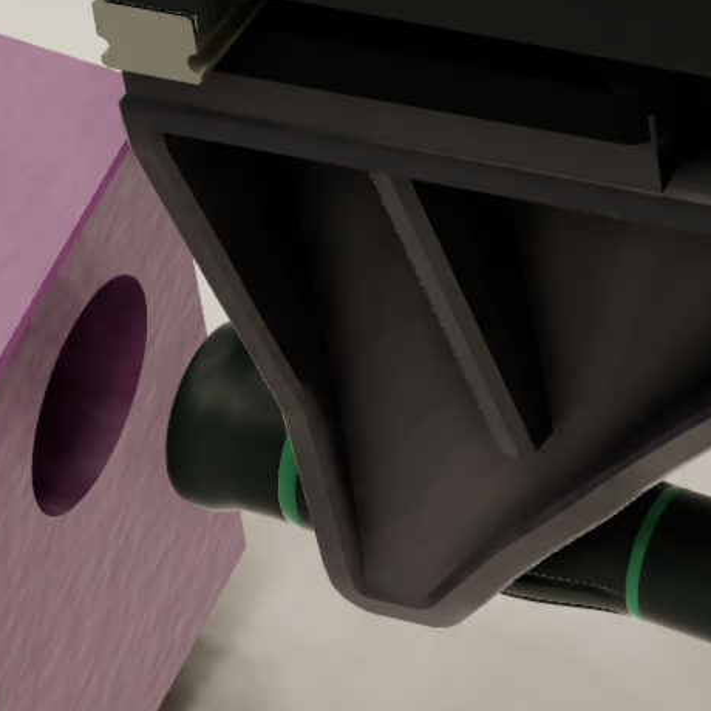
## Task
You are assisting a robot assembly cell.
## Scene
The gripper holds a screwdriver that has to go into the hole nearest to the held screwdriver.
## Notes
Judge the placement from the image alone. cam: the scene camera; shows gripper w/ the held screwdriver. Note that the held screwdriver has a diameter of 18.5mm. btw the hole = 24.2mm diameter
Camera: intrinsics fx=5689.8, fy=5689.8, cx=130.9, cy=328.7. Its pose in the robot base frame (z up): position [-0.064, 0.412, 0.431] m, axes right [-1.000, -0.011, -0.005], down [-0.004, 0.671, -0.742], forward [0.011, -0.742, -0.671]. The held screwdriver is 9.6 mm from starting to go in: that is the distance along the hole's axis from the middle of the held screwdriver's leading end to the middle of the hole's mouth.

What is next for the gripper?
Tilt the screwdriver's tail end 6° further from the camera, pivoting on its leading end. Move the screwdriver 2.5 mm toward the bottom of the picture and 5.0 mm nearer to the camera. Then push it straight in.

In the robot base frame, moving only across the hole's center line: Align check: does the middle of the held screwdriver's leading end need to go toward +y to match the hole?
Yes

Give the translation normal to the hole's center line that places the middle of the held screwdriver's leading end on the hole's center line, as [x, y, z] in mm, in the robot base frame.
[2.3, 4.7, 1.9]

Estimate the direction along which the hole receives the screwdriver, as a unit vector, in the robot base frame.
[0.90, -0.44, 0.00]

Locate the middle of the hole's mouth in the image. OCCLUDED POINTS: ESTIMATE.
[90, 395]

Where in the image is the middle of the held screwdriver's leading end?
[205, 407]

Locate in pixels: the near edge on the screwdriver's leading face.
[167, 393]

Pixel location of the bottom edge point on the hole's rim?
[49, 516]

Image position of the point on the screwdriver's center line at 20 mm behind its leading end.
[390, 466]

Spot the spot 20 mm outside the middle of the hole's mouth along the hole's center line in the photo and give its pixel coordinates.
[280, 460]

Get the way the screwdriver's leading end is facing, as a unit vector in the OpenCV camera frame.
[-0.86, -0.27, 0.43]

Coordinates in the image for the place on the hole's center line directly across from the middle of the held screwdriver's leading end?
[181, 426]

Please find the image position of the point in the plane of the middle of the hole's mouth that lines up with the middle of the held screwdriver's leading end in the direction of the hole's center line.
[115, 376]

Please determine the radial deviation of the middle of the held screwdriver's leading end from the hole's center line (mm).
5.6 mm

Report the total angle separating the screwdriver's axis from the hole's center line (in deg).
6°
